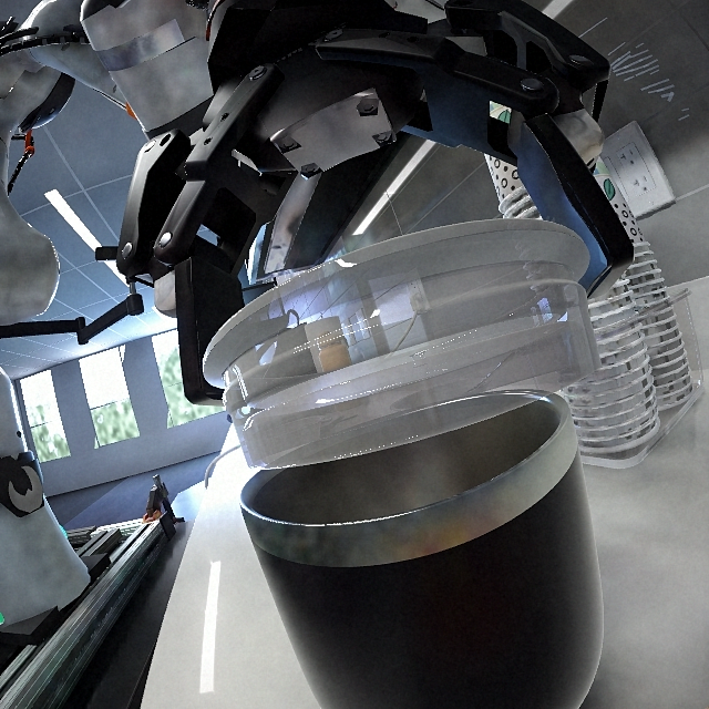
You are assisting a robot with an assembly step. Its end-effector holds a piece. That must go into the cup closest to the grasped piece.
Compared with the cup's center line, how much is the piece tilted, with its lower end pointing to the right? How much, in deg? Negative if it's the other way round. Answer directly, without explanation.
0
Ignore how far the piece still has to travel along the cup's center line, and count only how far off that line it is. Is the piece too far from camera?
No
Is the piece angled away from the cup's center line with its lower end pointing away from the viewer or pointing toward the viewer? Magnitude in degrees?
8° toward
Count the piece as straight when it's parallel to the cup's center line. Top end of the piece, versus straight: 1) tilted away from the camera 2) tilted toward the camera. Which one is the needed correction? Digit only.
2
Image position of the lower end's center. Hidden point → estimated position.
(423, 417)
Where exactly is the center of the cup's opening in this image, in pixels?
(400, 441)
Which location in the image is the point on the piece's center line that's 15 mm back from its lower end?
(402, 346)
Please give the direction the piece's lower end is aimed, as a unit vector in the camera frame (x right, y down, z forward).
[0.26, 0.95, -0.16]
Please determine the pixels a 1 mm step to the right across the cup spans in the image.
4.2
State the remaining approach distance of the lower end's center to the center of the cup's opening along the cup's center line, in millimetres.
6 mm
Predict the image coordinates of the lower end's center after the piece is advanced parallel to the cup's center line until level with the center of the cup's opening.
(431, 445)
